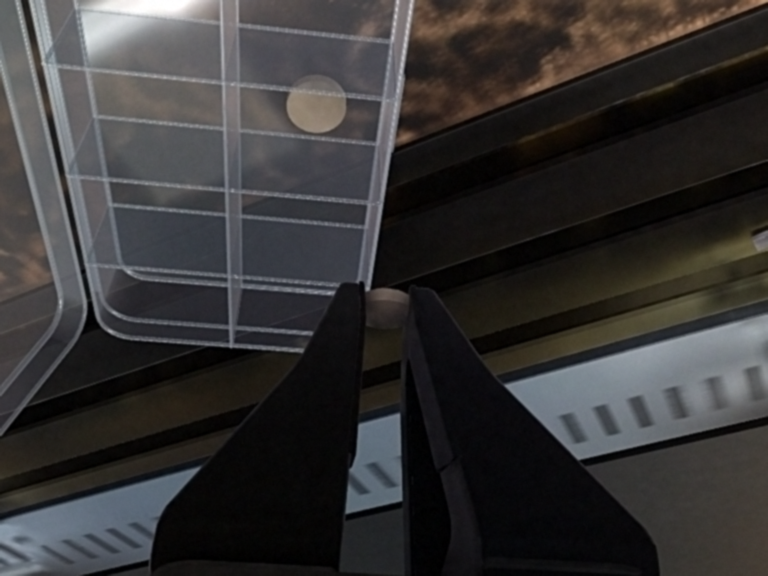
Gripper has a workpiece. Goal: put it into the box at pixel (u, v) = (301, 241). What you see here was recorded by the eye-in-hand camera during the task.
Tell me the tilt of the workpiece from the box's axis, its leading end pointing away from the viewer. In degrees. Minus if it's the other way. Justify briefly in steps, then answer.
Leading end at [384, 298]
10 mm back along its center line: [383, 343]
If it were straight, that would be at [384, 337]
The difference has a component of 7.7 px away from the viewer
At about 3.32 px/mm, that's 7.7 / 3.32 = 2.3 mm
Its tail end leans asin(2.3 / 10) = 13° that way, so its leading end points toward the viewer
=> -13
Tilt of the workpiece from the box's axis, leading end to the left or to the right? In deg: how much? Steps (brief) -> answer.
Leading end at [384, 298]
10 mm back along its center line: [383, 343]
If it were straight, that would be at [384, 337]
The difference has a component of 0.1 px to the left
At about 5.23 px/mm, that's 0.1 / 5.23 = 0.0 mm
Its tail end leans asin(0.0 / 10) = 0° that way
=> 0 degrees
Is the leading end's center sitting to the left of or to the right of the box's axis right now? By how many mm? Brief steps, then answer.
Leading end at [384, 298], box at [301, 241]
Gap along the axis ≈ 15.7 mm
Pushed straight in, it lands at [384, 242]
Its miss has a component of 82.8 px to the right
Scale that way ≈ 4.75 px/mm
Offset = 82.8 / 4.75 = 17.4 mm
=> 17.4 mm right
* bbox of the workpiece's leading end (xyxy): [354, 283, 414, 312]
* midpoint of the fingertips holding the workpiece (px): [384, 306]
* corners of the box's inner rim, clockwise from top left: [228, 192], [378, 205], [366, 285], [231, 275]
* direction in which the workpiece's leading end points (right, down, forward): [0.02, -0.87, 0.49]
